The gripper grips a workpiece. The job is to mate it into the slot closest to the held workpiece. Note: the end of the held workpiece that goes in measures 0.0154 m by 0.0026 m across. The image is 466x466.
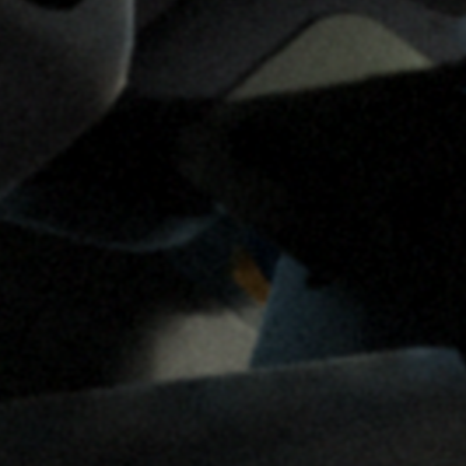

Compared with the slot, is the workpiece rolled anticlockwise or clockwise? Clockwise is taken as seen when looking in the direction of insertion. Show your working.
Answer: Across its leading end, its midline runs from [242, 242] to [320, 331]
Matched to the slot, that would run from [238, 248] to [323, 325]
So it's rolled about 10° clockwise
So: clockwise

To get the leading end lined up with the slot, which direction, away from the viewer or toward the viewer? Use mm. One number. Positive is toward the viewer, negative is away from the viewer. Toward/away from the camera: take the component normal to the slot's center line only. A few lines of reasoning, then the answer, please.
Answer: Leading end at [281, 287], slot at [308, 320]
Gap along the axis ≈ 1.7 mm
Pushed straight in, it lands at [269, 296]
Its miss has a component of 14.9 px toward the viewer
Scale that way ≈ 6.44 px/mm
Offset = 14.9 / 6.44 = 2.3 mm
So: -2.3

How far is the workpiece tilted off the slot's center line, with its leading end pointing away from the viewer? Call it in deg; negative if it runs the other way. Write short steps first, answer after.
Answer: Leading end at [281, 287]
10 mm back along its center line: [354, 238]
If it were straight, that would be at [352, 227]
The difference has a component of 4.5 px toward the viewer
At about 6.14 px/mm, that's 4.5 / 6.14 = 0.7 mm
Its back end leans asin(0.7 / 10) = 4° that way, so its leading end points away from the viewer
So: 4

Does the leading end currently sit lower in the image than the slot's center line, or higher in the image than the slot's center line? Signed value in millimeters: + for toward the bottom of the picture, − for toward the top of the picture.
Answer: -4.0

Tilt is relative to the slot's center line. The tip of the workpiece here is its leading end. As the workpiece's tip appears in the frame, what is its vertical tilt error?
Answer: Tip tilted up

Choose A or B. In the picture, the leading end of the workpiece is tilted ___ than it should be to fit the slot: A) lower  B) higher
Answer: B

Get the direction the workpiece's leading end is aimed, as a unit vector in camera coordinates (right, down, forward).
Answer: [-0.74, 0.51, 0.44]

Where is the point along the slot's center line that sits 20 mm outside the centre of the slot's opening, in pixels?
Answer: [452, 201]

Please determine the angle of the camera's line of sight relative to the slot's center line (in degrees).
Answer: 55°

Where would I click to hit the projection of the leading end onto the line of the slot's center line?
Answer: [319, 310]

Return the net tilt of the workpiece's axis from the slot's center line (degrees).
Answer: 7°
